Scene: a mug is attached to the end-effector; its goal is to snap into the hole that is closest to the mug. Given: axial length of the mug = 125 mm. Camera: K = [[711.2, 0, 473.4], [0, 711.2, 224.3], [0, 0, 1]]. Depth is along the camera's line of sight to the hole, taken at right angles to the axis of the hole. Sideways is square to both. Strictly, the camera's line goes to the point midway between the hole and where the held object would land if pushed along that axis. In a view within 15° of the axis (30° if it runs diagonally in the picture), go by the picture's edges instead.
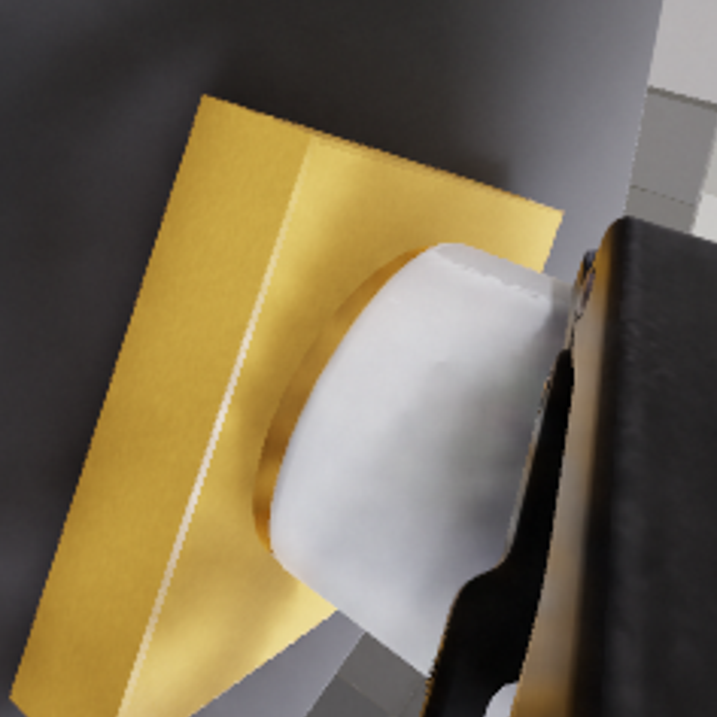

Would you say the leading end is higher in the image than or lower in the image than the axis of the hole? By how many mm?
0.9 mm higher

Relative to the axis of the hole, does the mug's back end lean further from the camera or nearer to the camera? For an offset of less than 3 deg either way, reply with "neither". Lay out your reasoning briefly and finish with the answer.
If it were straight, the mug would be seen about 65° from end-on
It's seen about 72° from end-on
Its back end leans 72 - 65 = 7° further from the camera, so its leading end points nearer to the camera
Answer: further

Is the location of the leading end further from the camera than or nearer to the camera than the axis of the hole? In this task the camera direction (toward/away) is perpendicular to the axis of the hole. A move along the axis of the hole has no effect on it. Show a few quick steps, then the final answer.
Leading end at (381, 395), hole at (380, 400)
Gap along the axis ≈ 6.2 mm
Pushed straight in, it lands at (357, 382)
Its miss has a component of 29.0 px nearer to the camera
Scale that way ≈ 2.02 px/mm
Offset = 29.0 / 2.02 = 14.4 mm
Answer: nearer
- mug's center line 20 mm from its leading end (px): (467, 441)
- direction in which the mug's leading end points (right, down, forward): [-0.88, -0.38, 0.29]
